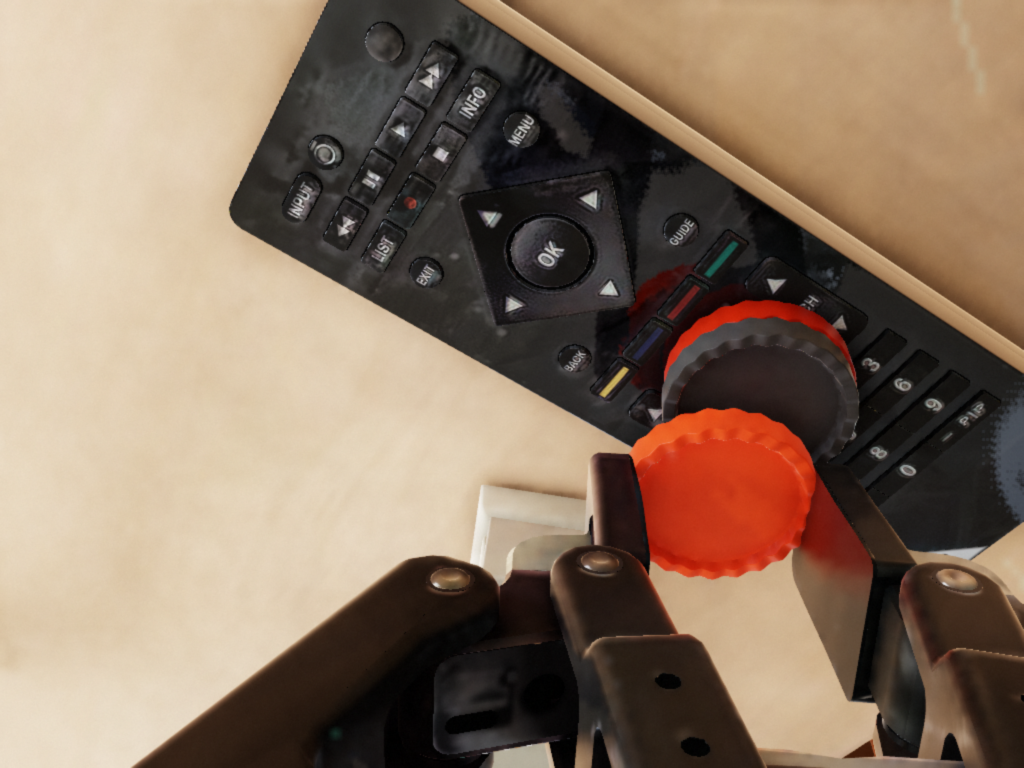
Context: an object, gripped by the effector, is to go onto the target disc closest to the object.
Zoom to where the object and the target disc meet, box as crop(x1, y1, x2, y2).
crop(380, 140, 950, 710)
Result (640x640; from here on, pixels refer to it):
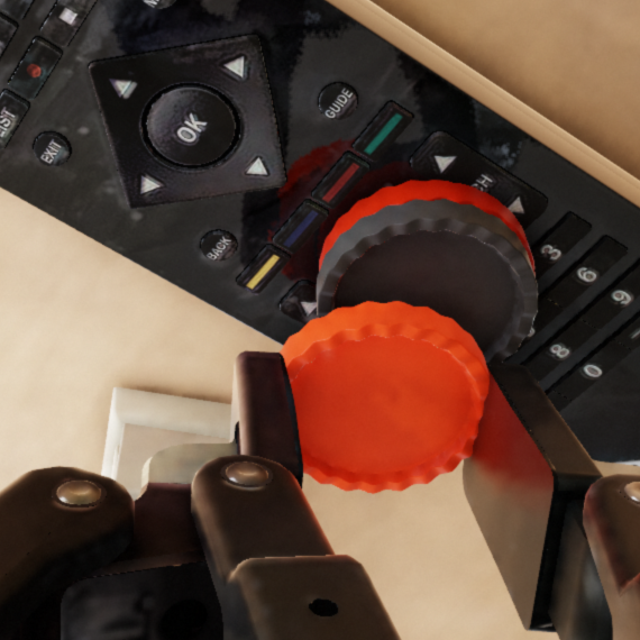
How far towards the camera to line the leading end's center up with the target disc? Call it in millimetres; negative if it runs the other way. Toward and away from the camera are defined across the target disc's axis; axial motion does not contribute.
6
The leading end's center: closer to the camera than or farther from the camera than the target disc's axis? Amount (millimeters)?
6 mm farther
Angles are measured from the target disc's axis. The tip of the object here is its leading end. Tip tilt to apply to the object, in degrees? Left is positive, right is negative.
-3°
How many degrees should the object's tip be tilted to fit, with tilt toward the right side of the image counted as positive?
3°
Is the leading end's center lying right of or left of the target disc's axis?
left
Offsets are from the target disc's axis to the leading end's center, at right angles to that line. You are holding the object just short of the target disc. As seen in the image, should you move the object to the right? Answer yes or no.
Yes
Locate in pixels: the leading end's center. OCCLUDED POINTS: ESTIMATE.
(375, 386)
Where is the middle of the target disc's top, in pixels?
(426, 311)
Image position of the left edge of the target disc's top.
(317, 325)
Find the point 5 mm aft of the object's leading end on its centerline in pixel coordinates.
(379, 409)
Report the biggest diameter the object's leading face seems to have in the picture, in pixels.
222
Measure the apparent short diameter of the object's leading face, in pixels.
164
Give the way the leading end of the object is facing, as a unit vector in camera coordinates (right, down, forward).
[0.05, -0.58, 0.82]
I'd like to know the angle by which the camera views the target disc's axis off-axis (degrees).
38
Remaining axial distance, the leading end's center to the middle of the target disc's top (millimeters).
9 mm
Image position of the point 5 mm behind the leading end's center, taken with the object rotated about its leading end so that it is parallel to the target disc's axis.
(377, 409)
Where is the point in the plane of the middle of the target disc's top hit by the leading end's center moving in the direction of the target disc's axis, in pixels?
(371, 350)
